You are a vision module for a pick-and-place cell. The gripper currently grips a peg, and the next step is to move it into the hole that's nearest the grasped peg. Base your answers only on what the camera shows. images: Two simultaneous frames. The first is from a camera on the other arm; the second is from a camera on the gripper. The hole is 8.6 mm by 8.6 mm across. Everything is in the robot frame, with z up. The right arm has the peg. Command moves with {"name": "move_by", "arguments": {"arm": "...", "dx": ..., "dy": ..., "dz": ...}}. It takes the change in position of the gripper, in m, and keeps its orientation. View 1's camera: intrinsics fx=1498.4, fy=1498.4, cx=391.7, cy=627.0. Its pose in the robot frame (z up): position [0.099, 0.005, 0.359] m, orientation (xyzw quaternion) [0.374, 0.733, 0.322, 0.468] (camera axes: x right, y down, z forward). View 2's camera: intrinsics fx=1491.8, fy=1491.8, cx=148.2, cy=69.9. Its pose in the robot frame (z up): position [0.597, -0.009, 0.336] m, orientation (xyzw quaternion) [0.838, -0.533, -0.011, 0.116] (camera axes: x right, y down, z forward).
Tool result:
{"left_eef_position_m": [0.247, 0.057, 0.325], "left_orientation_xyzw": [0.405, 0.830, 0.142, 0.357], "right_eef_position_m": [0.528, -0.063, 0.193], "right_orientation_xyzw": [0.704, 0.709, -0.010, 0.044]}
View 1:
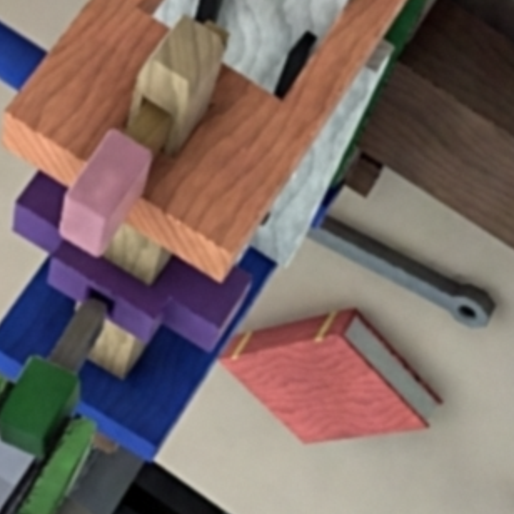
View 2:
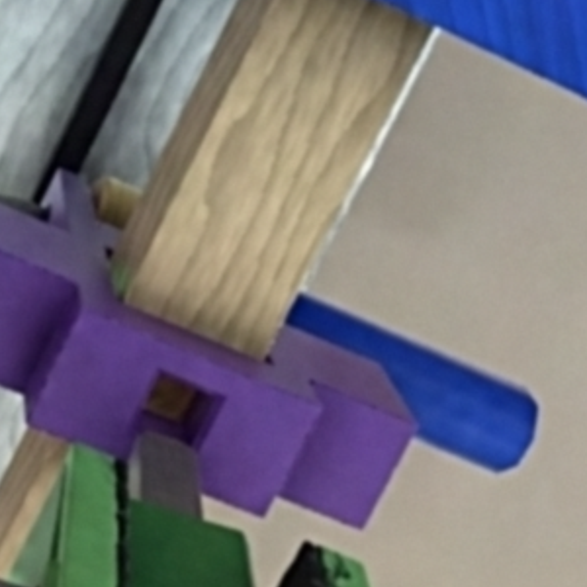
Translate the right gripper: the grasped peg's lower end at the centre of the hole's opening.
{"name": "move_by", "arguments": {"arm": "right", "dx": 0.004, "dy": -0.001, "dz": -0.003}}
